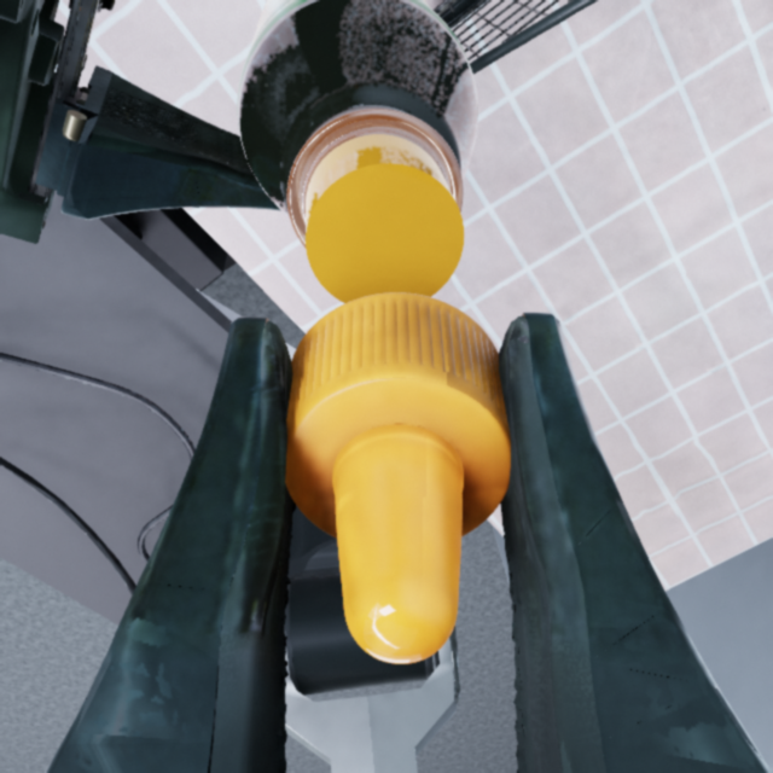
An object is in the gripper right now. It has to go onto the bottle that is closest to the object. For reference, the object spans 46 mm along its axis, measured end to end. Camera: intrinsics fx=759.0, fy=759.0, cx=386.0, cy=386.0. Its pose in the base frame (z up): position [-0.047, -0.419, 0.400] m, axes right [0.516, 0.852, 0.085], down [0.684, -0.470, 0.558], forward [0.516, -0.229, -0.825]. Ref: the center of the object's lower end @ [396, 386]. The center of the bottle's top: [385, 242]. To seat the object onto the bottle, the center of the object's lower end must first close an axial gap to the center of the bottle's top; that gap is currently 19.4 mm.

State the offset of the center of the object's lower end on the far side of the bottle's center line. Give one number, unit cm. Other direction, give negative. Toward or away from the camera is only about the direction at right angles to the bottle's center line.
1.4
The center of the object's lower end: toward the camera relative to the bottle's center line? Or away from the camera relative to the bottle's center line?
Away
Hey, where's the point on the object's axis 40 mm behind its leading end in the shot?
[398, 600]
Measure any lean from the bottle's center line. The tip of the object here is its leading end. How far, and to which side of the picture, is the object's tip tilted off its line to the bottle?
5.0° to the right
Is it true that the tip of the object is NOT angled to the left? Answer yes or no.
yes
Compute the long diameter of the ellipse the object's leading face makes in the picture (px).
214 px
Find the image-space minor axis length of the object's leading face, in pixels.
177 px
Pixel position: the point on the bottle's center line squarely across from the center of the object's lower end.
[397, 299]
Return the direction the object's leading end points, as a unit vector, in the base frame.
[0.04, 0.08, -1.00]
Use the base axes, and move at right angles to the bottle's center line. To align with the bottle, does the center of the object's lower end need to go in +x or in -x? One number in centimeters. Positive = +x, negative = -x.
-1.2
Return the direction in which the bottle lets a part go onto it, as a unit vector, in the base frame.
[0.00, 0.00, -1.00]
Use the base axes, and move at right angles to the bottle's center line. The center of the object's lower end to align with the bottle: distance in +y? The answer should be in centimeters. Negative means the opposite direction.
0.8
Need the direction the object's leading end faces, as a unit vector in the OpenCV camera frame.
[0.00, -0.56, 0.83]
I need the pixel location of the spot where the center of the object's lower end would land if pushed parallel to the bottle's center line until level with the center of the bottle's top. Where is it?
[385, 322]
